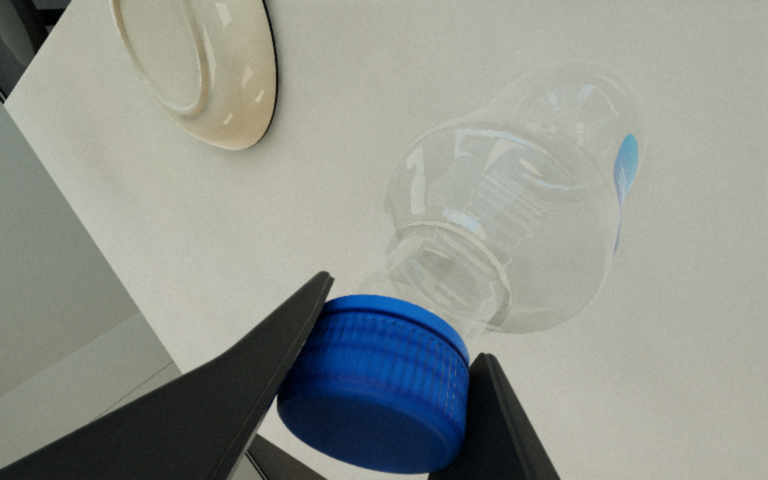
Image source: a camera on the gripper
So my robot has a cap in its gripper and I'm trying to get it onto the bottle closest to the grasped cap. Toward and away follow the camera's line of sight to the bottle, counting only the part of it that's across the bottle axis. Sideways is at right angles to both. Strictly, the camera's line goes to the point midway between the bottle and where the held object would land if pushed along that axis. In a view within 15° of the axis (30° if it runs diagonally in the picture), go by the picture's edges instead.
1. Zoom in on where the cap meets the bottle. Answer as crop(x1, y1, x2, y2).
crop(290, 220, 550, 480)
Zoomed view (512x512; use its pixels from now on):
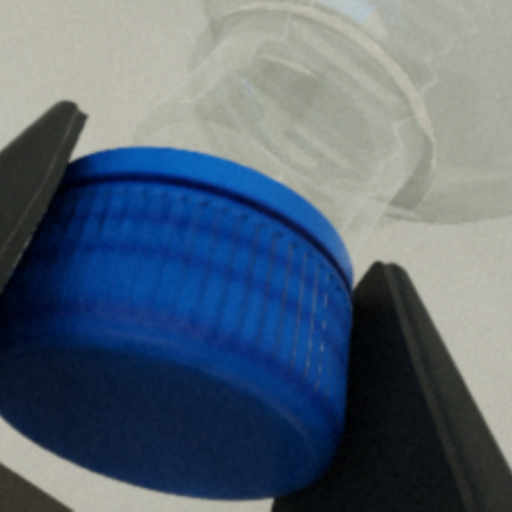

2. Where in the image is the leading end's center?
(186, 255)

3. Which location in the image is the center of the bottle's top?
(228, 208)

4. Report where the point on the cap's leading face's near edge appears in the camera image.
(253, 167)

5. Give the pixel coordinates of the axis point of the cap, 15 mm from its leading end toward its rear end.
(149, 410)

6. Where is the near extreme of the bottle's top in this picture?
(282, 144)

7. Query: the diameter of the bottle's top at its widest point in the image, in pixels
258 px

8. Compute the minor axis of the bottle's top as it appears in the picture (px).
148 px

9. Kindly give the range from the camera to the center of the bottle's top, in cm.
7.9 cm

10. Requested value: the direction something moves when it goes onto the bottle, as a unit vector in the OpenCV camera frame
[0.57, -0.48, 0.67]

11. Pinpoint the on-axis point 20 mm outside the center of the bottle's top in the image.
(107, 354)

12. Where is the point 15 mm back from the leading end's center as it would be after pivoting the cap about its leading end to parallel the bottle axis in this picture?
(86, 375)

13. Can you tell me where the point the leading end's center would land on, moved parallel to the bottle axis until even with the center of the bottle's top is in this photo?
(228, 205)

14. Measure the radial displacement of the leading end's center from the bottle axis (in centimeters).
0.04 cm
